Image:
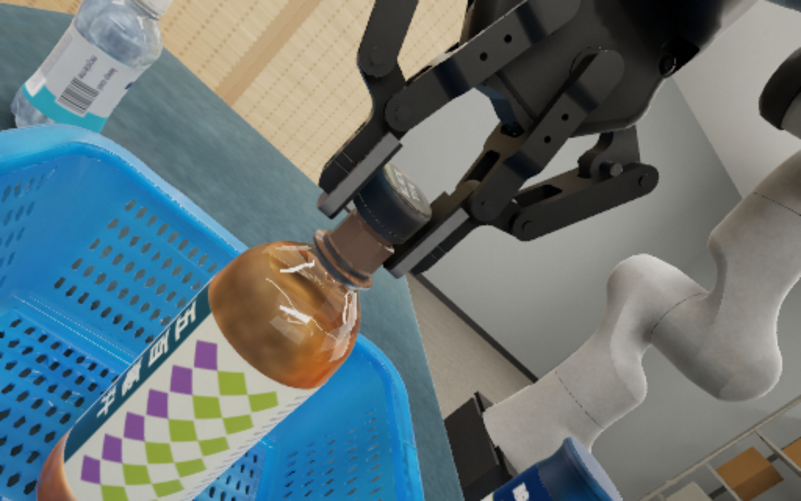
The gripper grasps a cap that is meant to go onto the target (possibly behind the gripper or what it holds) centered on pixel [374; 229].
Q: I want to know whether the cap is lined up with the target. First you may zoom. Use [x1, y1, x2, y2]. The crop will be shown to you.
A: [290, 130, 450, 290]
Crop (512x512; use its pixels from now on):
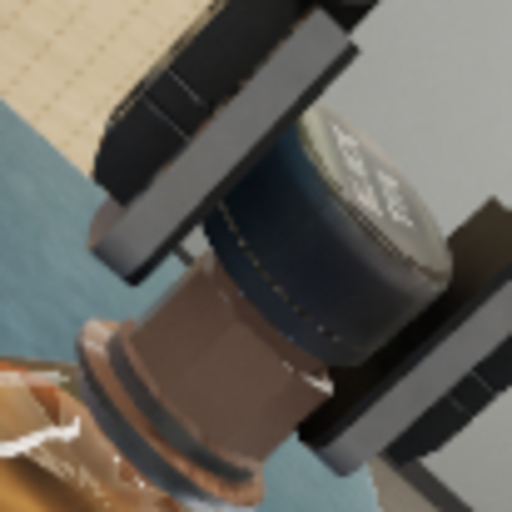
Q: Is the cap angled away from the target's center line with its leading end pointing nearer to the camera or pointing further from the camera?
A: Further
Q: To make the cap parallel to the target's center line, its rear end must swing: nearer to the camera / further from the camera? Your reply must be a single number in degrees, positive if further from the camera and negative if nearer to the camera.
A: 9.9
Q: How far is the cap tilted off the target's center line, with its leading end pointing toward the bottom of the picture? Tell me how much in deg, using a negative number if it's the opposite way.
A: -2.9
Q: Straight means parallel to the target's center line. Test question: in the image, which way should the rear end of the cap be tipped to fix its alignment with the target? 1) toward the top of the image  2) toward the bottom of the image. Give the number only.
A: 1
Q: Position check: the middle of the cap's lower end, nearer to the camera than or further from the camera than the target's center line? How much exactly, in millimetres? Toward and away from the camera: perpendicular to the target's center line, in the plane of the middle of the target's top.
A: Hard to tell from this view: somewhere between 4.0 mm nearer and 9.0 mm further. A closer look or another angle would help.
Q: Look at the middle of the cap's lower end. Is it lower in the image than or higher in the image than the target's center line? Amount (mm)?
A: Higher, 3.4 mm
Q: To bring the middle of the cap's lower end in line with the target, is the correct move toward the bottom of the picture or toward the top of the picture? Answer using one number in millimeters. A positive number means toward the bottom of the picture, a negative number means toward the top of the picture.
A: 3.4
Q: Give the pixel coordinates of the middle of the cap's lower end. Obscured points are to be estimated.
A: (282, 270)
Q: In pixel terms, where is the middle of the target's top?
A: (270, 320)
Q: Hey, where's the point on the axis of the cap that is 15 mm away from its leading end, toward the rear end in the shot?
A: (370, 193)
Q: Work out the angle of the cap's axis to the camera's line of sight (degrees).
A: 69.2 deg
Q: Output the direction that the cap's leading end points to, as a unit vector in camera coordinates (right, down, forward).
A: [-0.72, 0.58, 0.37]
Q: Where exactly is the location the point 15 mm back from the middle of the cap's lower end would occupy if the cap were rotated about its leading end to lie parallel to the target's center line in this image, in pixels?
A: (369, 185)
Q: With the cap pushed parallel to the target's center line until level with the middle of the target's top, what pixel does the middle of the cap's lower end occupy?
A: (250, 302)
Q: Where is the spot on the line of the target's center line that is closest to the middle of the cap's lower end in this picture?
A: (302, 289)
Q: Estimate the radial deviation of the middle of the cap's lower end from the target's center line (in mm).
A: 3.6 mm
